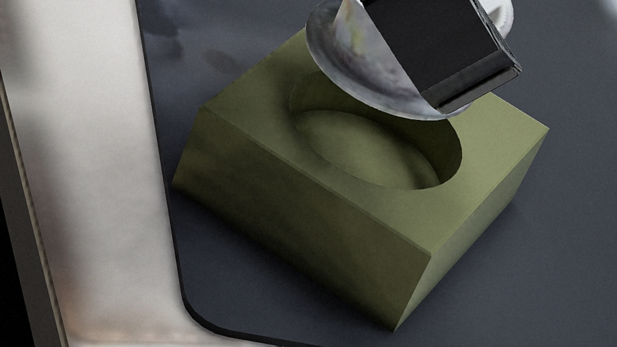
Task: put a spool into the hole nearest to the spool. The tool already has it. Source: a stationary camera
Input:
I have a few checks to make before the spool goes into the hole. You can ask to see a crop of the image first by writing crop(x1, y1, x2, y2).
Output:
crop(180, 0, 480, 300)
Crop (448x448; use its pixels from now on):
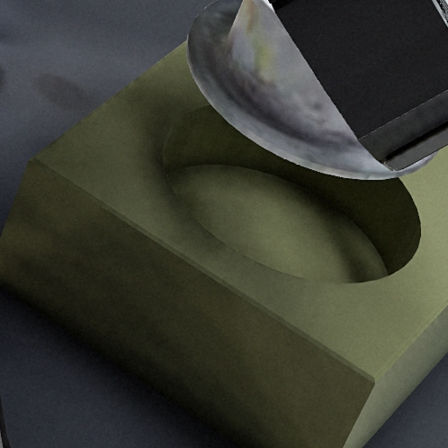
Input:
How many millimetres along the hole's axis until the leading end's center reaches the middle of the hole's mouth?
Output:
22.1 mm
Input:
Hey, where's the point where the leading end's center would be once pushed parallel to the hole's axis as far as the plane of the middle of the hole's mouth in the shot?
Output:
(278, 169)
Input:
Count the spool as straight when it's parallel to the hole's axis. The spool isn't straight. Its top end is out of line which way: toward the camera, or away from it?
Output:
toward
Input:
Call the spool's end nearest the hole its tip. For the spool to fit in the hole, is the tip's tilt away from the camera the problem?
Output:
Yes
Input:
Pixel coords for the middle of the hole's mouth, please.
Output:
(292, 189)
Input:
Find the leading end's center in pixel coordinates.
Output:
(314, 89)
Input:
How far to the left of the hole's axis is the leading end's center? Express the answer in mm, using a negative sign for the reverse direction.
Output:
+4.5
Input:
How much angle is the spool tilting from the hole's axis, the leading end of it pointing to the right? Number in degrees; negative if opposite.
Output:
-1
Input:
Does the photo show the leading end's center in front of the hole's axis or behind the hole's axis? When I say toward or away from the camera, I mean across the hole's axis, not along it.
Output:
behind
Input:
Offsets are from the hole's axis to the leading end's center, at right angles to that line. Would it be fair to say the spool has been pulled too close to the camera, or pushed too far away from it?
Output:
pushed
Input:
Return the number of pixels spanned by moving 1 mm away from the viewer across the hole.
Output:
2.7
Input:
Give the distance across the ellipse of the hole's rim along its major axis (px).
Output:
274 px
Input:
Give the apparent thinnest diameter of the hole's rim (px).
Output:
154 px
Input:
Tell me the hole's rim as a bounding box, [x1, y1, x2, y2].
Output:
[163, 102, 420, 283]
